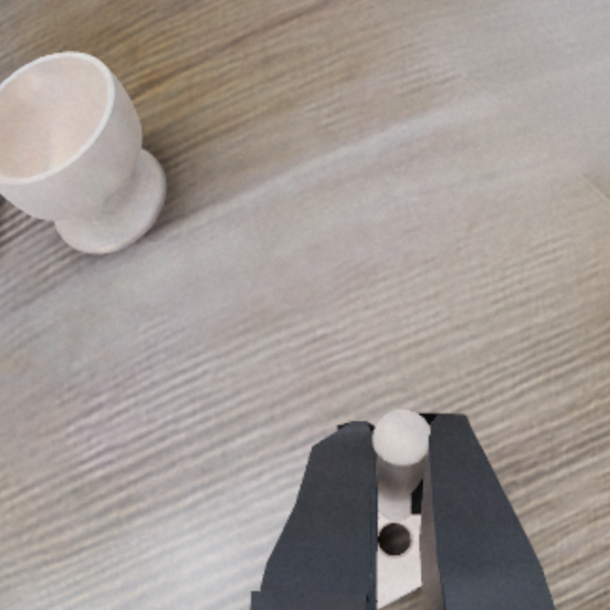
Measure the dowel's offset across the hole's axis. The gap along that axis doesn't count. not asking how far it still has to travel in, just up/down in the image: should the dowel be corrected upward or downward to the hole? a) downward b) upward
a
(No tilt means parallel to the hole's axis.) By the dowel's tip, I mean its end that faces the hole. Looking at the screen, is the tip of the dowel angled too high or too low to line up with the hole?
Too low
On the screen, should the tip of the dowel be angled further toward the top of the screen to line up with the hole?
Yes
